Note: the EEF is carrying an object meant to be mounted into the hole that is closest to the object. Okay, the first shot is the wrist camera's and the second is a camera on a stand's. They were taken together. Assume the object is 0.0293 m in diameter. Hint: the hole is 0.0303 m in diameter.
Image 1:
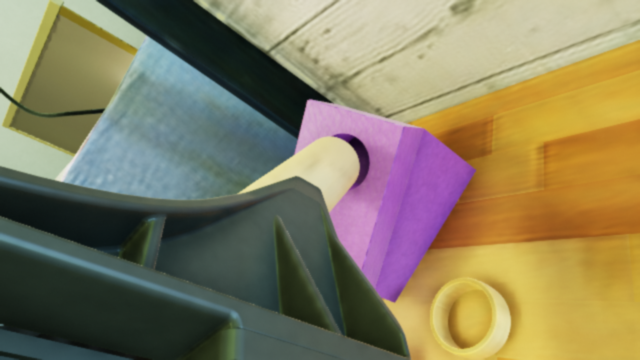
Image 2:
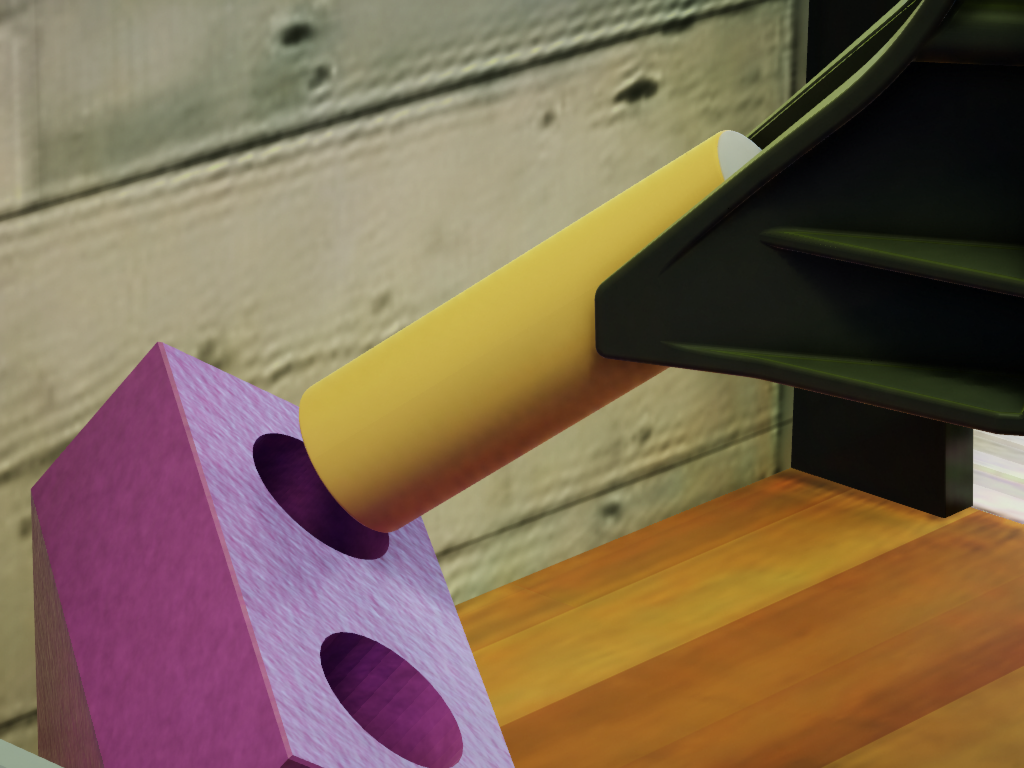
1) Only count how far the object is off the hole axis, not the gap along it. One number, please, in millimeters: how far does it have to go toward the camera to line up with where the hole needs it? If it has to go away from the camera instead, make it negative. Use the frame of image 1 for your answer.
+2 mm
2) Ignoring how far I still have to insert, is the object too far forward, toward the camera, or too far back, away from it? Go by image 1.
It's too far back.
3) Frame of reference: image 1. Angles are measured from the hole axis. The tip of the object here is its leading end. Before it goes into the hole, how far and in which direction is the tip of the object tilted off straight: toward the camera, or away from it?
4.6° away from the camera
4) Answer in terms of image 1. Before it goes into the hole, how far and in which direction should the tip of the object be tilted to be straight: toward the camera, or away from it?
4.6° toward the camera
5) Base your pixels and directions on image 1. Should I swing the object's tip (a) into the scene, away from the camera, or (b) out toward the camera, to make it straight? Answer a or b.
b
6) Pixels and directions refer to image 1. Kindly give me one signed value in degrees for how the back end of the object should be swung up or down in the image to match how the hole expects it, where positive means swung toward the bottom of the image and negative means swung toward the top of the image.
-14.6°
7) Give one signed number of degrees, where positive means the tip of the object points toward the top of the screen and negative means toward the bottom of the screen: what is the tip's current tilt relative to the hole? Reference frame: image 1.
14.6
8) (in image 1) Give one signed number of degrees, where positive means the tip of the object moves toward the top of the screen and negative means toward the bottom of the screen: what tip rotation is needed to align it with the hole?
-14.6
